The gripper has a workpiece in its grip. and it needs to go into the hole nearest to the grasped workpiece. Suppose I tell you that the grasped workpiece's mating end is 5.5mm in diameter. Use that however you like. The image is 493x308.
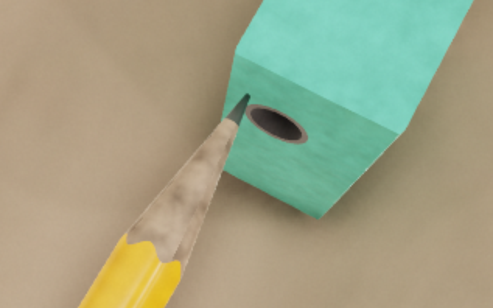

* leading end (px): [248, 94]
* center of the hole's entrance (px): [275, 124]
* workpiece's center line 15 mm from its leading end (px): [176, 214]
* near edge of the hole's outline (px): [281, 115]
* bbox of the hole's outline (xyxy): [250, 108, 301, 140]
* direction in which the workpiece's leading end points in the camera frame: [0.51, -0.84, 0.20]
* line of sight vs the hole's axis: 69°
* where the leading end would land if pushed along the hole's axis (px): [252, 87]
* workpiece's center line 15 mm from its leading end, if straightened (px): [178, 217]
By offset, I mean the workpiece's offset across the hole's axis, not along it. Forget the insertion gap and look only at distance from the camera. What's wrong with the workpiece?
Too close to the camera.
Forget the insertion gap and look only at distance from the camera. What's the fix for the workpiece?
Move it away from the camera.
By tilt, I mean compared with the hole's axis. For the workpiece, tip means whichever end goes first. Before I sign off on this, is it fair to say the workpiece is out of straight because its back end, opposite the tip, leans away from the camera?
No
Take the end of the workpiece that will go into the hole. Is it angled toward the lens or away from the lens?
Away from the lens
